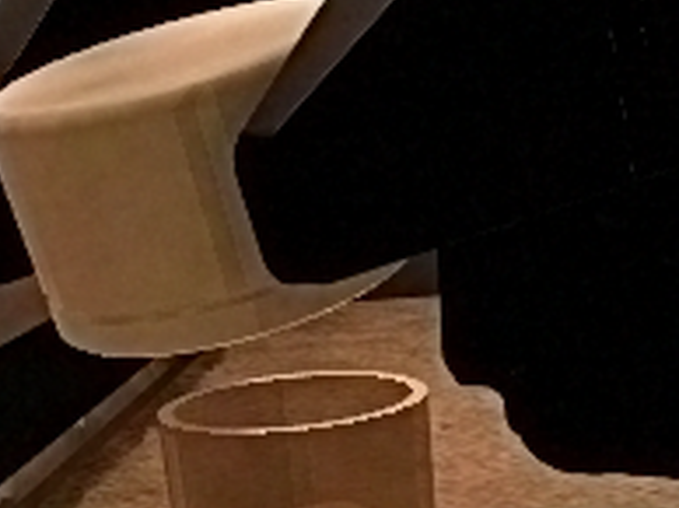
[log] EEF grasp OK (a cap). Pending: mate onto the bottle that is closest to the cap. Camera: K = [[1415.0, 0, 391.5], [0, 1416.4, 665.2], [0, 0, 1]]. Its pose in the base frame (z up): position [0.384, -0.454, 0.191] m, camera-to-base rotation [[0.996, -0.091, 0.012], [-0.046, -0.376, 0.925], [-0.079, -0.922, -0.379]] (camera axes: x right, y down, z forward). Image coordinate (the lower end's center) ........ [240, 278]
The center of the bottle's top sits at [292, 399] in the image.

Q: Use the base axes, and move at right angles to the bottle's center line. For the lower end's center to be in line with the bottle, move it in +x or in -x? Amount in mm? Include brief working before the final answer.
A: Move right ≈ 3.5 mm, along [1.00, 0.05, 0.00]
Move away from the camera ≈ 3.0 mm, along [-0.05, 1.00, 0.00]
x: 3.5 × 1.0 + 3.0 × -0.05 = 3.4 mm
Answer: 3.4 mm +x
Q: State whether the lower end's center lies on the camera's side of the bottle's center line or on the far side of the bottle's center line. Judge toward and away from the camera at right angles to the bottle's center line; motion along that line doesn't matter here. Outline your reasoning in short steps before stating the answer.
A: Lower end at [240, 278], bottle at [292, 399]
Gap along the axis ≈ 11.5 mm
Pushed straight on, it lands at [255, 409]
Its miss has a component of 6.7 px towards the camera
Scale that way ≈ 2.23 px/mm
Offset = 6.7 / 2.23 = 3.0 mm
Answer: camera's side
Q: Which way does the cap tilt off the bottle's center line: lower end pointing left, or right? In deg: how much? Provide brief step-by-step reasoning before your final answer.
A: Lower end at [240, 278]
10 mm back along its center line: [205, 163]
If it were straight, that would be at [225, 156]
The difference has a component of 20.4 px left
At about 12.05 px/mm, that's 20.4 / 12.05 = 1.7 mm
Its rear end leans asin(1.7 / 10) = 10° that way, so its lower end points right
Answer: 10 degrees right
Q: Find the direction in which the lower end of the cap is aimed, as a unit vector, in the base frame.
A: [0.16, 0.19, -0.97]
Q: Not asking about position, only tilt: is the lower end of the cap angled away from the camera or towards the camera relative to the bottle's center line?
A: away
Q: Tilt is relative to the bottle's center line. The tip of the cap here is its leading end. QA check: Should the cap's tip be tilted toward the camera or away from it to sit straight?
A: The tip should be tilted 11° toward the camera.
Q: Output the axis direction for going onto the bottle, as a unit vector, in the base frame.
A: [0.00, 0.00, -1.00]
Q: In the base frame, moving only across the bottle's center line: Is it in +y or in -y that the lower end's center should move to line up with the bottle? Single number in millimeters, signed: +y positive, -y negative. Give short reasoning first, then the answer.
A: Move right ≈ 3.5 mm, along [1.00, 0.05, 0.00]
Move away from the camera ≈ 3.0 mm, along [-0.05, 1.00, 0.00]
y: 3.5 × 0.05 + 3.0 × 1.0 = 3.2 mm
Answer: 3.2
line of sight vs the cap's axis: 73 degrees
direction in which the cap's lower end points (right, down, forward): [0.23, 0.81, 0.54]
